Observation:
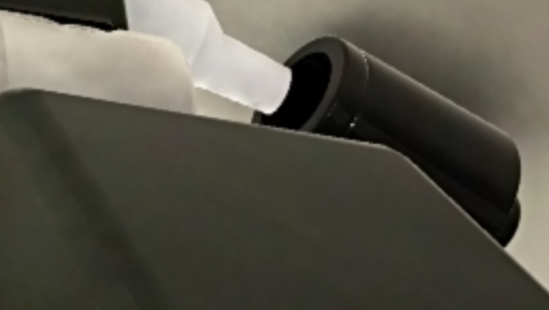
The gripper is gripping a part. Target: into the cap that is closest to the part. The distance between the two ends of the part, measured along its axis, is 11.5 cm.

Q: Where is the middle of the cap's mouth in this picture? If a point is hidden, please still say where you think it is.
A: (295, 97)
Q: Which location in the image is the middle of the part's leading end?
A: (286, 95)
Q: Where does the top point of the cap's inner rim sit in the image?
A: (325, 53)
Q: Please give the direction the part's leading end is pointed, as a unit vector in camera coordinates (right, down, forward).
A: [0.90, 0.42, 0.15]
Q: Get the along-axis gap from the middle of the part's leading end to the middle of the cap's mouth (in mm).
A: 1.0 mm
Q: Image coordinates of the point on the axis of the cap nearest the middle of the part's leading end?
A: (288, 92)
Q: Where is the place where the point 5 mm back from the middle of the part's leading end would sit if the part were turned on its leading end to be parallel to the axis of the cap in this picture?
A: (248, 70)
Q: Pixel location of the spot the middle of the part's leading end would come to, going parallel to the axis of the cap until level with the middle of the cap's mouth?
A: (293, 99)
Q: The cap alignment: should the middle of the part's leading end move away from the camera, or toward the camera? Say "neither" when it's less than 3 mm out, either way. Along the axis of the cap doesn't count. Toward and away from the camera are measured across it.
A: neither
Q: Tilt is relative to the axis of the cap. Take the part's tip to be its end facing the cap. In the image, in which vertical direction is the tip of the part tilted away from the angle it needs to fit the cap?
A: Up
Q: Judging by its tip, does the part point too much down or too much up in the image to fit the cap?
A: up
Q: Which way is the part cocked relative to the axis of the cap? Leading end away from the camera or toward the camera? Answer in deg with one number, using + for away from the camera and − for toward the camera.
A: -5
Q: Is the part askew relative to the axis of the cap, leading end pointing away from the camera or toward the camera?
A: toward
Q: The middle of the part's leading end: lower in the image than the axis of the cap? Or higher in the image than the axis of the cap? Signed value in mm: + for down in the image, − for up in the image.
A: 0.3
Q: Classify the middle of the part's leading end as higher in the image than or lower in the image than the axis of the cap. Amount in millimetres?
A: lower, 0.3 mm
